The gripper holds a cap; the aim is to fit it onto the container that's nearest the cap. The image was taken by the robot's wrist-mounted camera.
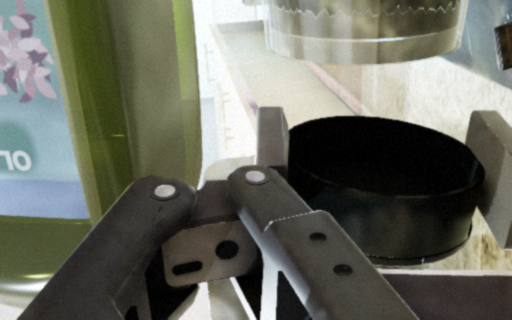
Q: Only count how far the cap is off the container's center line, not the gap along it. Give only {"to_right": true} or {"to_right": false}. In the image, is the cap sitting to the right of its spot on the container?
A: {"to_right": true}

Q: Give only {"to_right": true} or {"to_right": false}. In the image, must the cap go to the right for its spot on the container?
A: {"to_right": false}

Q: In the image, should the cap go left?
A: Yes

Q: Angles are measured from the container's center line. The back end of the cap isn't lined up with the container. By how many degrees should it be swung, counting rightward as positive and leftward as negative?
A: +7°

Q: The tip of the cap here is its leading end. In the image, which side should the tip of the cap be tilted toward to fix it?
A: Left

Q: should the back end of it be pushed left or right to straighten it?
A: right
